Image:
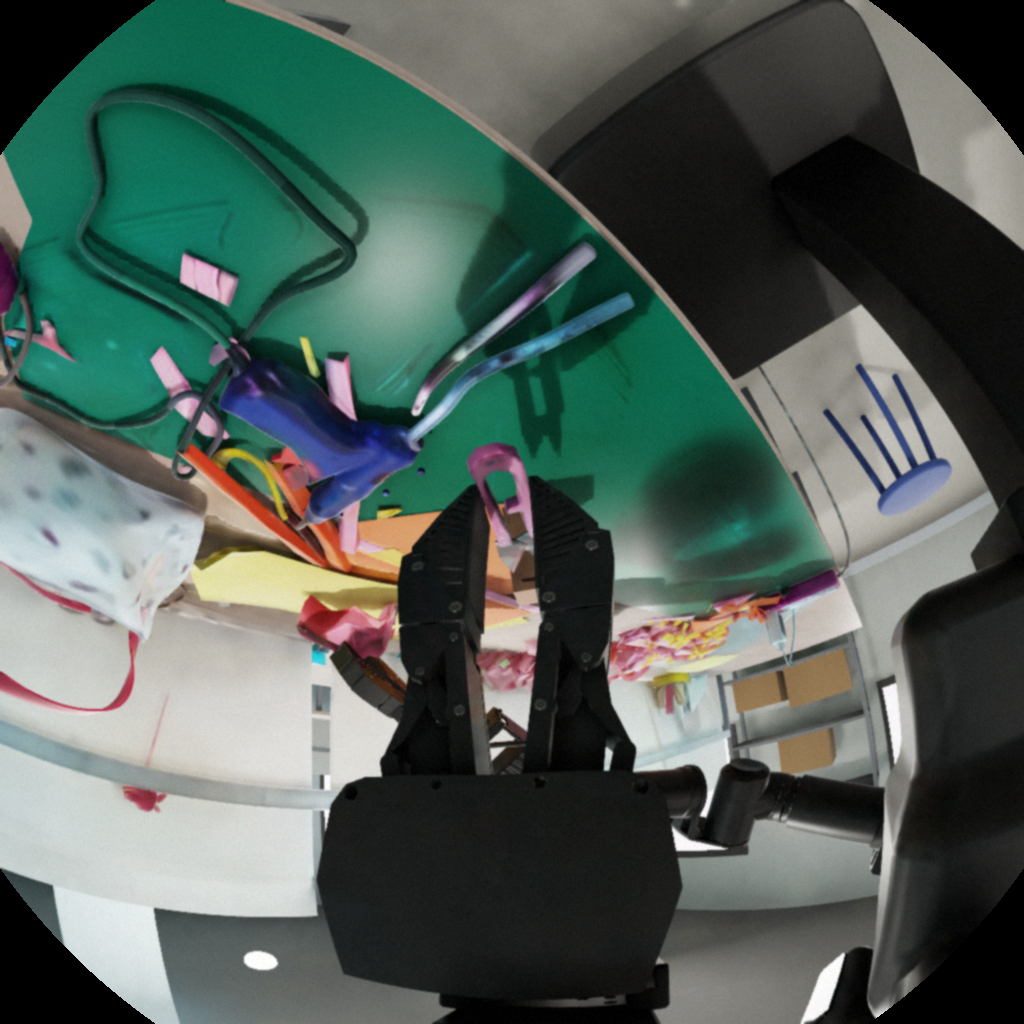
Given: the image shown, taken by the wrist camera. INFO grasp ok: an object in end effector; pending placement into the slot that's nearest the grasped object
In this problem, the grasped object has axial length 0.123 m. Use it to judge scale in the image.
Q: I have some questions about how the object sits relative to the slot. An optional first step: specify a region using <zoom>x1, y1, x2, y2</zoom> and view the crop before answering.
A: <zoom>470, 480, 590, 600</zoom>
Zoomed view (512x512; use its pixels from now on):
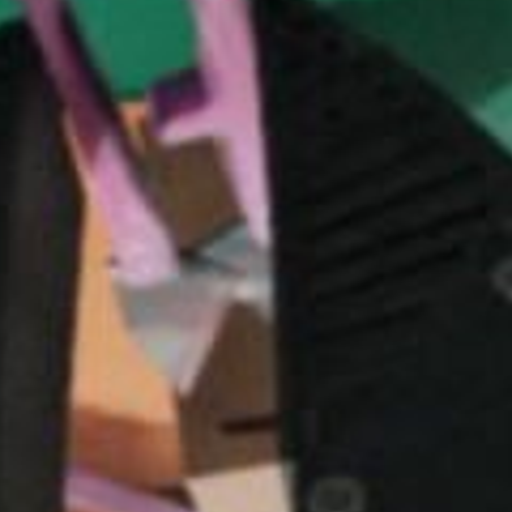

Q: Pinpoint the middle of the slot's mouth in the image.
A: (303, 418)

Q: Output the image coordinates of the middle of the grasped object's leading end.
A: (244, 371)

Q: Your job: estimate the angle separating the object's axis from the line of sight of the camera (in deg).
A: 24.1 deg

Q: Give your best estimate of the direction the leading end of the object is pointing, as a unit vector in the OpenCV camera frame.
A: [0.17, 0.50, 0.85]

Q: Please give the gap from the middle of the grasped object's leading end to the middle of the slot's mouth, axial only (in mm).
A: 26 mm

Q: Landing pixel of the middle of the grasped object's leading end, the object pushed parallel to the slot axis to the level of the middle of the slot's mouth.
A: (264, 431)

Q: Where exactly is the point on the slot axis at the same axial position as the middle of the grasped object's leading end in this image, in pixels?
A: (286, 357)

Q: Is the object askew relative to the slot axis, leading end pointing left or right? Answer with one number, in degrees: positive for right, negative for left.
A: 0.3

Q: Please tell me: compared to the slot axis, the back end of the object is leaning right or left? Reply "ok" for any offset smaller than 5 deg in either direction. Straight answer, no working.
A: ok

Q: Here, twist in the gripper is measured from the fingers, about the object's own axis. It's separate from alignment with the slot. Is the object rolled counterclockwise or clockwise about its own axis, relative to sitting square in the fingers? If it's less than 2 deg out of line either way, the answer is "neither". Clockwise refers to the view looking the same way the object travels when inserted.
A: Counterclockwise
